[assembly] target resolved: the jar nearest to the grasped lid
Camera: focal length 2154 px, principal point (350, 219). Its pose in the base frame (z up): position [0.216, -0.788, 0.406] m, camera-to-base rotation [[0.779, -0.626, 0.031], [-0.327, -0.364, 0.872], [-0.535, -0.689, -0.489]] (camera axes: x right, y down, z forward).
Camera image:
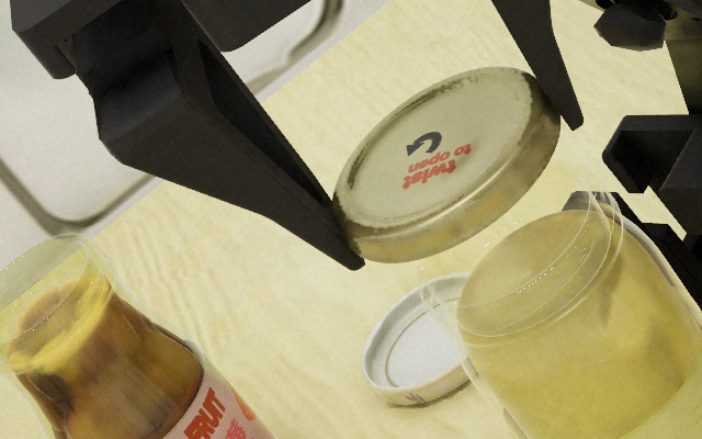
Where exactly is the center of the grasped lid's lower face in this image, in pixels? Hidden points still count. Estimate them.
(452, 174)
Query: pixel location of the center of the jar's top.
(504, 232)
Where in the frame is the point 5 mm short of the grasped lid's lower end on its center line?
(440, 158)
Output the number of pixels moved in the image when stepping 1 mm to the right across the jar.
4.2
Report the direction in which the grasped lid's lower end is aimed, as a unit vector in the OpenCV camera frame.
[0.53, 0.69, 0.49]
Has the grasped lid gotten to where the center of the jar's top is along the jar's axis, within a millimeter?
no
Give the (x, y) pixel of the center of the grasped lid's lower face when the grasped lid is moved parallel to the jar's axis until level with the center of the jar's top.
(522, 269)
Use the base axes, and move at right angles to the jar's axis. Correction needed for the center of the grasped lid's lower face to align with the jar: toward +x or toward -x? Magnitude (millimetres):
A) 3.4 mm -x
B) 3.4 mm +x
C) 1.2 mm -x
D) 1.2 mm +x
B
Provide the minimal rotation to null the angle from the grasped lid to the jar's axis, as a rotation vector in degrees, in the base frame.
[0, 0, 0]
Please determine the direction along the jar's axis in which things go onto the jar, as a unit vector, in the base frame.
[0.00, 0.00, -1.00]
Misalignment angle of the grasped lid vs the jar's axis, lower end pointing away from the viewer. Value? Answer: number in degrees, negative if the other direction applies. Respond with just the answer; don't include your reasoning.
0
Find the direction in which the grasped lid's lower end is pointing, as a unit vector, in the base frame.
[-0.01, 0.00, -1.00]
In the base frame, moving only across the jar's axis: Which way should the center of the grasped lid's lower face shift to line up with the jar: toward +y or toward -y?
+y
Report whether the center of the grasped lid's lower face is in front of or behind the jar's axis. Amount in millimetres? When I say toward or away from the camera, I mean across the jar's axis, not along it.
in front, 17.7 mm
